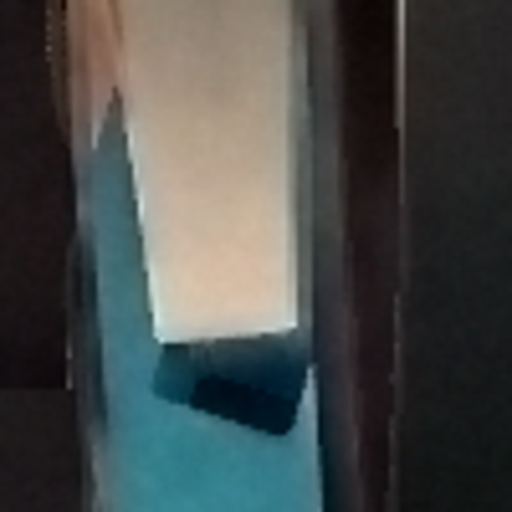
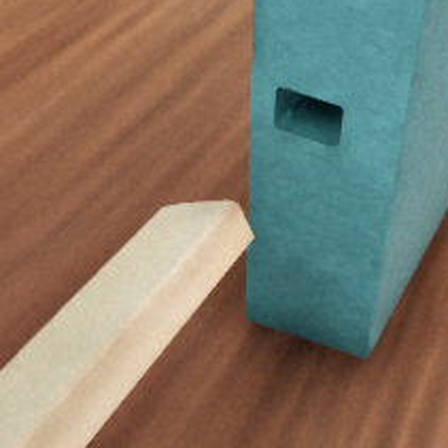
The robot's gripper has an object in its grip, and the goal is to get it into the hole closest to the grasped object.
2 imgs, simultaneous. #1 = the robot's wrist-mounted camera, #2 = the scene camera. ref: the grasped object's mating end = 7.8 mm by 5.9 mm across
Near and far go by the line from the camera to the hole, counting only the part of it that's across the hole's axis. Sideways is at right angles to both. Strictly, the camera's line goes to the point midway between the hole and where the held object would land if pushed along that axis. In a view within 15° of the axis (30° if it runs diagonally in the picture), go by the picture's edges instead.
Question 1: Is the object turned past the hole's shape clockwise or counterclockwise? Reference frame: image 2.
counterclockwise
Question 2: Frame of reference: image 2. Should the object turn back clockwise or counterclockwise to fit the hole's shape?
clockwise
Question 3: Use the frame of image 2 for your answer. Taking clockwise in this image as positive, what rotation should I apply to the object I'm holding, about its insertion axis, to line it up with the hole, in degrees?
+20.6°
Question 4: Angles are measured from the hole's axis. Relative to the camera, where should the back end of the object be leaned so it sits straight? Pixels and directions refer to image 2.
Toward the camera
